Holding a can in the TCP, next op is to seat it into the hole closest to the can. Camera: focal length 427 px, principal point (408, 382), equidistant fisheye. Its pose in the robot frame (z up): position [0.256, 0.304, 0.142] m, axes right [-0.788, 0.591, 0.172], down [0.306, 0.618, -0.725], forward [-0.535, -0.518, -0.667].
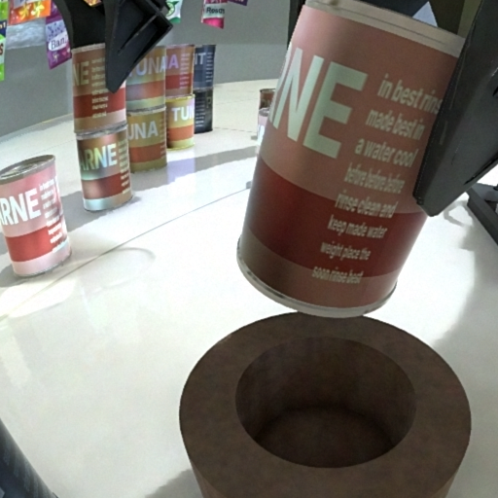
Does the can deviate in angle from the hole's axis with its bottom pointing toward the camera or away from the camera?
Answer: Away

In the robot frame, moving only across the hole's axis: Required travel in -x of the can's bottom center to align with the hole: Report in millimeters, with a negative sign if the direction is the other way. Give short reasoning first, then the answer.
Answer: Move right ≈ 5.2 mm, along [-0.87, 0.49, 0.00]
Move away from the camera ≈ -30.8 mm, along [-0.49, -0.87, 0.00]
x: 5.2 × -0.87 + -30.8 × -0.49 = 10.6 mm
Answer: -10.6

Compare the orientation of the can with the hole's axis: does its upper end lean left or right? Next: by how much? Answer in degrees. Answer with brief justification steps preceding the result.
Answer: Bottom at (317, 261)
50 mm back along its center line: (368, 118)
If it were straight, that would be at (332, 107)
The difference has a component of 36.4 px right
At about 3.68 px/mm, that's 36.4 / 3.68 = 9.9 mm
Its upper end leans asin(9.9 / 50) = 11° that way, so its bottom points left
Answer: Right, 11°

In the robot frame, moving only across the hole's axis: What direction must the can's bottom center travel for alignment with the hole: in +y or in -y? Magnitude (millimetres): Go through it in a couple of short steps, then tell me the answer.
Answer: Move right ≈ 5.2 mm, along [-0.87, 0.49, 0.00]
Move away from the camera ≈ -30.8 mm, along [-0.49, -0.87, 0.00]
y: 5.2 × 0.49 + -30.8 × -0.87 = 29.3 mm
Answer: +y, 29.3 mm

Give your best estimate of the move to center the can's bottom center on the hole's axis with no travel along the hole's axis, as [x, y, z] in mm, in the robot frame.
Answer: [10.7, 29.4, 0.0]

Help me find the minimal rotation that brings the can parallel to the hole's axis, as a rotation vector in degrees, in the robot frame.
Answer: [12, 7, 0]

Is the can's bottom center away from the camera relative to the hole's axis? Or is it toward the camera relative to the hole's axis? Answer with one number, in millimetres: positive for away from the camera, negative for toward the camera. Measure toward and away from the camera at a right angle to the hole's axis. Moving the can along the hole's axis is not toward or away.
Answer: 30.8

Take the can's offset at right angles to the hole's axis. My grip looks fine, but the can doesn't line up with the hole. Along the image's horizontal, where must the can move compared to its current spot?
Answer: To the right of it.

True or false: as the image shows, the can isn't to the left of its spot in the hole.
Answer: False

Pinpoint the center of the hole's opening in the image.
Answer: (326, 392)

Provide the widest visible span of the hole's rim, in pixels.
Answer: 182 px

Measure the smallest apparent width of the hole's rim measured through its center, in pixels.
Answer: 130 px

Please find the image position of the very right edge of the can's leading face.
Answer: (394, 280)

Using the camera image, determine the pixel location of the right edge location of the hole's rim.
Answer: (415, 395)

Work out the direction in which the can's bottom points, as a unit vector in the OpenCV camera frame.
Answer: [-0.37, 0.62, 0.69]

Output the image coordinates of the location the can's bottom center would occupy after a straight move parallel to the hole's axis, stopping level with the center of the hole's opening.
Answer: (313, 332)

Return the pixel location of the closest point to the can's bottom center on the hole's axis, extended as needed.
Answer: (331, 316)

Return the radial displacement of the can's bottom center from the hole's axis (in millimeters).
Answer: 31.3 mm
